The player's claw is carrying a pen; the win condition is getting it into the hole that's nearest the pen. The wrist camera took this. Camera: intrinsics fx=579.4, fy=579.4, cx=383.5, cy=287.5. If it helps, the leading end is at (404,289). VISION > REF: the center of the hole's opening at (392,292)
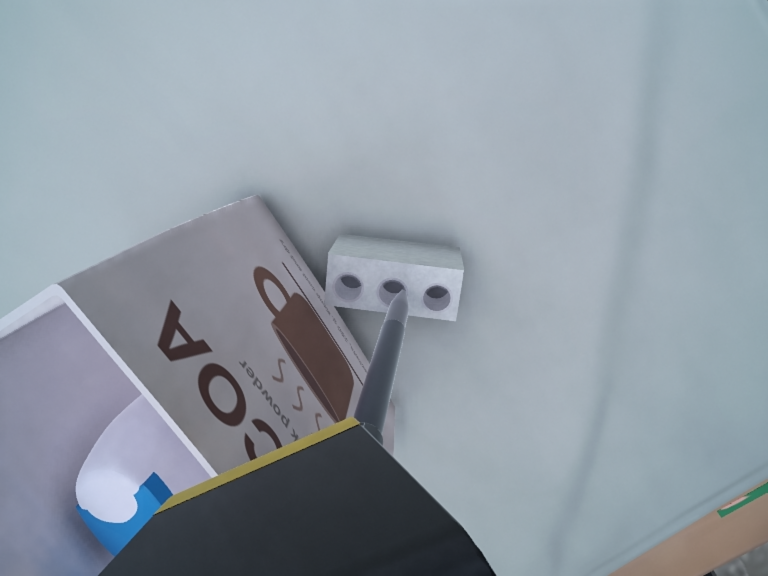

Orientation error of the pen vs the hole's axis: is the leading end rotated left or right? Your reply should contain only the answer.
right

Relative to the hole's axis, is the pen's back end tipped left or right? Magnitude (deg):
3 deg left

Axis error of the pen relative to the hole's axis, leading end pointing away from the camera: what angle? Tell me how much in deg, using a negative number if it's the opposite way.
-3

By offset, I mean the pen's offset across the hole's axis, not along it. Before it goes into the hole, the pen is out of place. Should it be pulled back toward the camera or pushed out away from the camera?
Pushed out

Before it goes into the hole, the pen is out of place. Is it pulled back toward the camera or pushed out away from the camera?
Pulled back

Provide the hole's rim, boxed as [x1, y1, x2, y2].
[378, 279, 406, 305]

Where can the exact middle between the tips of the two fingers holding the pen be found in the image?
(352,507)

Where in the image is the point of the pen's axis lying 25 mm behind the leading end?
(398,311)

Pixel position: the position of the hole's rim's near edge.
(394,279)

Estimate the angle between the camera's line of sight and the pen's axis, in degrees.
22

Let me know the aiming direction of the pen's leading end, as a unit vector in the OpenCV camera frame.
[0.13, -0.35, 0.93]

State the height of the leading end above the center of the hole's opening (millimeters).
1.4

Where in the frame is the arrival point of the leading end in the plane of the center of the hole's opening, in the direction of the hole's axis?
(404,288)
